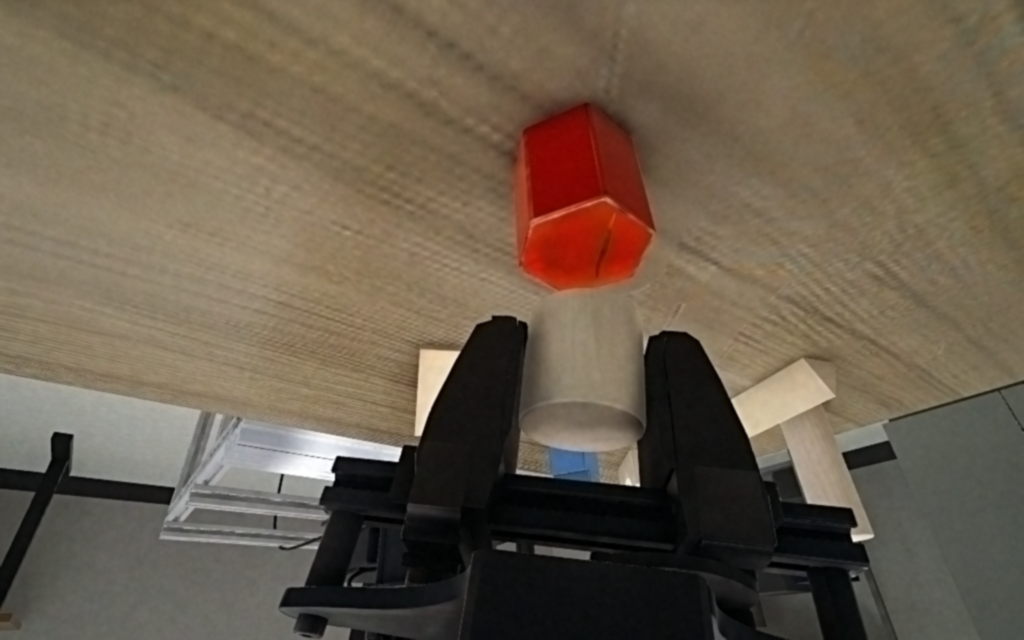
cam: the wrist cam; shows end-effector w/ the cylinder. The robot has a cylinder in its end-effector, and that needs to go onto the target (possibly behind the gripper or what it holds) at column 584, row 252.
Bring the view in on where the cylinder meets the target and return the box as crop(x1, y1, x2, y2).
crop(330, 60, 760, 490)
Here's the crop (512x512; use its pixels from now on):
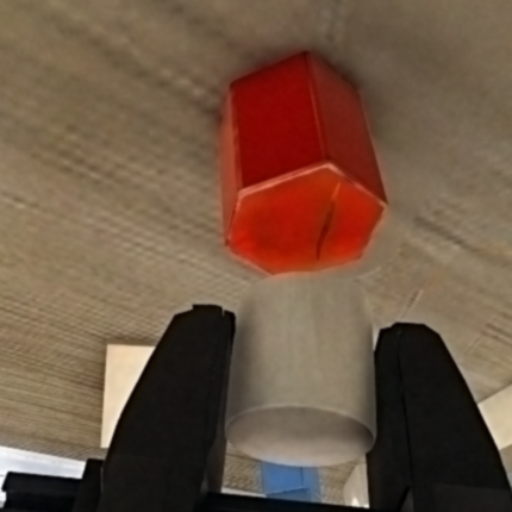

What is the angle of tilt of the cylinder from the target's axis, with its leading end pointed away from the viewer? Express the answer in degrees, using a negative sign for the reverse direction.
3

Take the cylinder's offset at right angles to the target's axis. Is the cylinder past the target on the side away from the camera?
No

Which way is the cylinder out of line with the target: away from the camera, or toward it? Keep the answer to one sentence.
It is out of line toward the camera.

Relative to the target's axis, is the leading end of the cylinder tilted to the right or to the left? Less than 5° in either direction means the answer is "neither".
right

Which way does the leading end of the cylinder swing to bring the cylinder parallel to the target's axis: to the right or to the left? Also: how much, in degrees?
8° left
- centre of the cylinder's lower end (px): [303, 311]
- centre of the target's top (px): [302, 229]
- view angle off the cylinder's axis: 55°
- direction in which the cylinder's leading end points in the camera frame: [0.12, -0.82, 0.56]
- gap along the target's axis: 25 mm
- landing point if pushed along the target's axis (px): [291, 225]
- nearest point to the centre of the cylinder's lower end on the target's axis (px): [315, 315]
